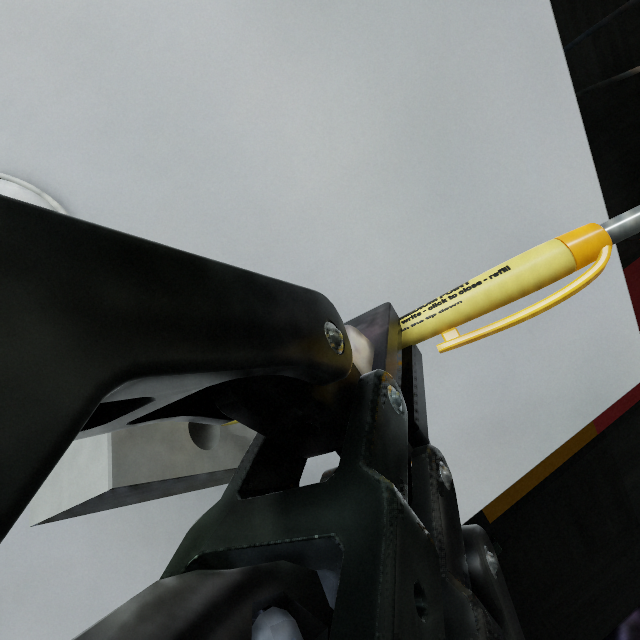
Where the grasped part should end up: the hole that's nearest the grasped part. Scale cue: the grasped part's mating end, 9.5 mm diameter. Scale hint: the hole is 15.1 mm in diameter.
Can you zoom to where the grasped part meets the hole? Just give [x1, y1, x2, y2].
[160, 360, 260, 460]
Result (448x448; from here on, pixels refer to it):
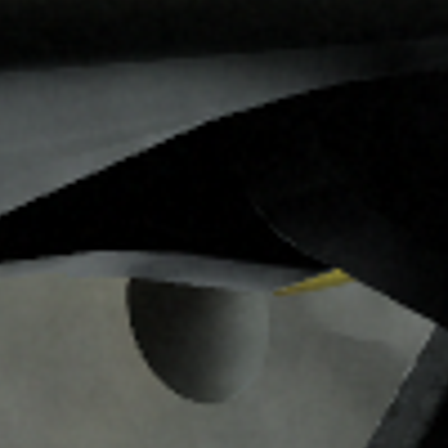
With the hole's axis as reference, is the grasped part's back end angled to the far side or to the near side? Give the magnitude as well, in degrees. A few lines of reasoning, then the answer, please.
If it were straight, the grasped part would be seen about 50° from end-on
It's seen about 49° from end-on
Its back end leans 50 - 49 = 1° to the near side, so its leading end points to the far side
Answer: Near side, 1°
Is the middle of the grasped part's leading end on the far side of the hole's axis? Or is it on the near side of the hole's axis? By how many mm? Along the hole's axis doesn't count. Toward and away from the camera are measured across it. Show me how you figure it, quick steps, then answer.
Leading end at (277,273), hole at (201,310)
Gap along the axis ≈ 4.8 mm
Pushed straight in, it lands at (235,293)
Its miss has a component of 37.5 px to the far side
Scale that way ≈ 8.8 px/mm
Offset = 37.5 / 8.8 = 4.3 mm
Answer: Far side, 4.3 mm
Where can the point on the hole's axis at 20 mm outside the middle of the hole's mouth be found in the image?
(389,218)
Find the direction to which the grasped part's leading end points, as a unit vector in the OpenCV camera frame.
[-0.83, 0.46, 0.32]
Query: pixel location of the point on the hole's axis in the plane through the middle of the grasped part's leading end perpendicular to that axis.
(245,288)
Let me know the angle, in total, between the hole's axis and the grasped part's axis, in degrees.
1°
